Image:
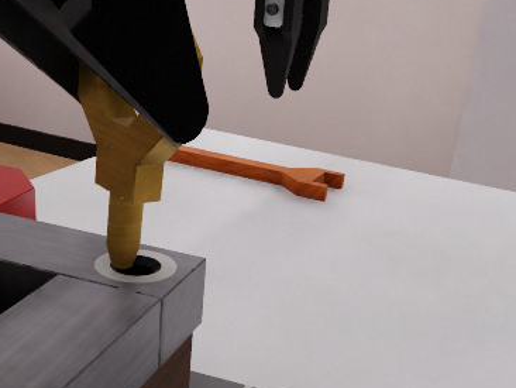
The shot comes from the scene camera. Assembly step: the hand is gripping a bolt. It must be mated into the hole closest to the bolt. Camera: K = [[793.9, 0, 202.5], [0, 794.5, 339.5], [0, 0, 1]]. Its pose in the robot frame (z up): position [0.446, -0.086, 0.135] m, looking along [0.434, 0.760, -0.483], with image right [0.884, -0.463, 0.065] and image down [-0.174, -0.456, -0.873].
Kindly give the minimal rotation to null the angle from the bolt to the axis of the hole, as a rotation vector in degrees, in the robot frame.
[0, -4, 0]
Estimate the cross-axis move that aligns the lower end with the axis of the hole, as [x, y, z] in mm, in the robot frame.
[3.2, 0.9, 0.0]
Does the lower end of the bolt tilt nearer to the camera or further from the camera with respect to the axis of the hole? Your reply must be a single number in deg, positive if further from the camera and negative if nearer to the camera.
-2
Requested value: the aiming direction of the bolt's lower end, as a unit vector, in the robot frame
[-0.06, -0.01, -1.00]
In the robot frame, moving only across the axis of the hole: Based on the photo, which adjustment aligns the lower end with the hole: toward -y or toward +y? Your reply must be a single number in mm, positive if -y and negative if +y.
-1
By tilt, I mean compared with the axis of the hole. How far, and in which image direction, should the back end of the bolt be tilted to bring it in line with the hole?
3° to the left
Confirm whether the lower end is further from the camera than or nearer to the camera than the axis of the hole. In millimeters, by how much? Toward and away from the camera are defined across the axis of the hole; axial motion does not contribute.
Nearer, 2 mm
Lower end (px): (121,265)
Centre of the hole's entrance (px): (135,265)
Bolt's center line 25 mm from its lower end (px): (132,125)
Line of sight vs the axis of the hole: 66 deg
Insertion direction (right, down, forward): [-0.07, 0.87, 0.48]
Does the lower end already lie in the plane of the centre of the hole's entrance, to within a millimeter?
Yes
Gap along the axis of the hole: 1 mm
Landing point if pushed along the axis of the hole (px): (121,269)
